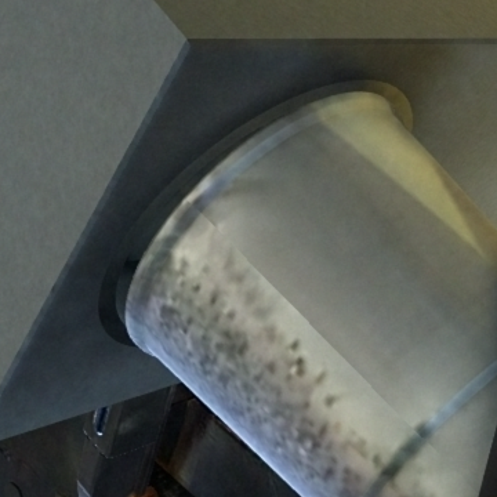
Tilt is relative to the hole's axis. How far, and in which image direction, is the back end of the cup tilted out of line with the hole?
4° to the right
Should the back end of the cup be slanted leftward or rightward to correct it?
It should be slanted leftward.
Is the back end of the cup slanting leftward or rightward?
It slants rightward.
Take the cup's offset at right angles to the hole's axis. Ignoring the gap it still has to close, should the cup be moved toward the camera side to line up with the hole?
No
